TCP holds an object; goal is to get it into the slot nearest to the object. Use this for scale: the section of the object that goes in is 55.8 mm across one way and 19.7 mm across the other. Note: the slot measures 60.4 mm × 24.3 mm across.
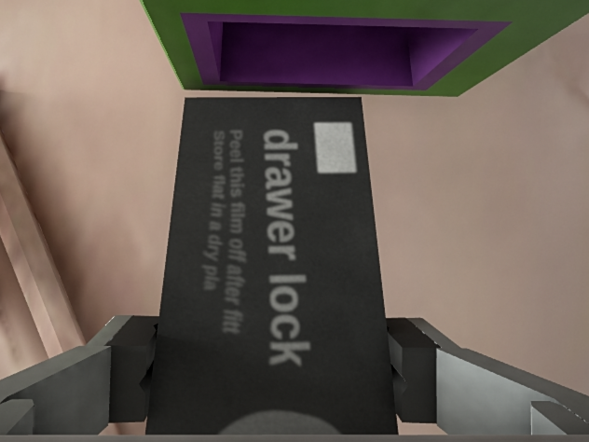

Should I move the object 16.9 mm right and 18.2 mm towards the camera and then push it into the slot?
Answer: Yes. It's already straight, so go ahead.
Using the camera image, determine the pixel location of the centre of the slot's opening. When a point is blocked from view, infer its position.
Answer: (327, 59)
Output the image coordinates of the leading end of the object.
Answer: (271, 108)
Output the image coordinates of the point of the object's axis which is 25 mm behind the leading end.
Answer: (271, 181)
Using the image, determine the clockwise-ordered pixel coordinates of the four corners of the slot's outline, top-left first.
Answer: (207, 21), (478, 28), (413, 86), (219, 81)
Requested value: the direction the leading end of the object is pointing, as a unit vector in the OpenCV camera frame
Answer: [0.01, -0.98, 0.18]
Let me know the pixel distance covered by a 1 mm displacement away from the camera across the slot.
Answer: 2.4
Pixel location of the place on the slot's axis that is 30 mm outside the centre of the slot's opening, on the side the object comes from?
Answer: (332, 169)
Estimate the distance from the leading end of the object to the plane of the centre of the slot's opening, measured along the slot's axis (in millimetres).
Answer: 4.5
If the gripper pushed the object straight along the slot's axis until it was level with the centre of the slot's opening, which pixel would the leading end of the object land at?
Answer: (271, 96)
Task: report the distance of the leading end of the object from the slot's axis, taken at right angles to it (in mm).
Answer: 24.9
